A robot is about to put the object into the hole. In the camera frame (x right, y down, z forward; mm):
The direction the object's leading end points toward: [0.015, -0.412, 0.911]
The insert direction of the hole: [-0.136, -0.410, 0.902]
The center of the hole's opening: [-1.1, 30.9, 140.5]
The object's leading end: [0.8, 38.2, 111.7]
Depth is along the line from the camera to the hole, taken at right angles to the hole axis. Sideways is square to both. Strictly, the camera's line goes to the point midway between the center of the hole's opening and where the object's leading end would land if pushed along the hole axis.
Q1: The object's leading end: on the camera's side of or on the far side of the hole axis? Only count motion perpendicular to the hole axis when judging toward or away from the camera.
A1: Camera's side

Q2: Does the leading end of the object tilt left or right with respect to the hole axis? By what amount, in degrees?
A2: Right, 9 degrees

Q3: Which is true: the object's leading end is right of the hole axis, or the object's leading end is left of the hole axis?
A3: Left

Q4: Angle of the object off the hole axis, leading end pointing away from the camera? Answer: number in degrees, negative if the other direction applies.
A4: 2
